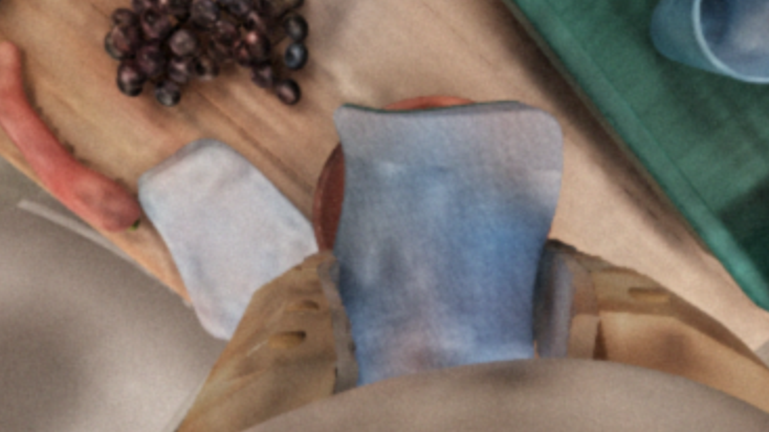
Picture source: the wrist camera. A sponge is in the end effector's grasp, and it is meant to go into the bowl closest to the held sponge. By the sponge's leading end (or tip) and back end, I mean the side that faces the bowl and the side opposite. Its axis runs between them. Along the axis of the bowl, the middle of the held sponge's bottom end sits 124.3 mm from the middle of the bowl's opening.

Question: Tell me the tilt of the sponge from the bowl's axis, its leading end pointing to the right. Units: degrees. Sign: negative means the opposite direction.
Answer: 1
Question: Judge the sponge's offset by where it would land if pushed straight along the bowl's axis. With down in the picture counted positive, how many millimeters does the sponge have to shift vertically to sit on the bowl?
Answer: 14.8 mm
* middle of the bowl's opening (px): (430, 217)
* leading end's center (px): (436, 262)
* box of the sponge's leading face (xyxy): [340, 101, 544, 399]
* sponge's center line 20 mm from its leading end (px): (437, 285)
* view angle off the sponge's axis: 23 degrees
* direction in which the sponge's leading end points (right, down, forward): [0.09, -0.29, 0.95]
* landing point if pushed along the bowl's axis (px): (428, 194)
